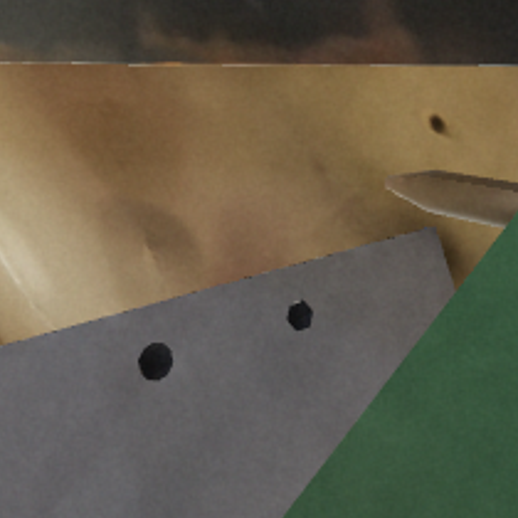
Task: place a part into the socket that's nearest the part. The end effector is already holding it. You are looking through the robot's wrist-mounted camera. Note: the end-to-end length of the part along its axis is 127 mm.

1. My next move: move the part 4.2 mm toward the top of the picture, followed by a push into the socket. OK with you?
No. That move goes the wrong way. Swing the part's back end 8 deg to the left and 24 deg toward the top of the picture, pivoting on its leading end. Move the part 4.2 mm toward the bottom of the picture. Then slide it straight in.
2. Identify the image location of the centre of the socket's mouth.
[155, 361]
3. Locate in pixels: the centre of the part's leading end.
[389, 182]
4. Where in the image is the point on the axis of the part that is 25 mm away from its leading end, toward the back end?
[496, 202]
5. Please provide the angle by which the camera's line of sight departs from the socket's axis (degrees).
23 deg
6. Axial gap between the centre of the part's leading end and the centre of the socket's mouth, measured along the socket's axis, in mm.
93.5 mm
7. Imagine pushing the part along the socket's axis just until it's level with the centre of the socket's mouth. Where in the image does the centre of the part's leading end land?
[159, 339]
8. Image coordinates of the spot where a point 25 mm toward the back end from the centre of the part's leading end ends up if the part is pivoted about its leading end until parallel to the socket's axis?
[484, 117]
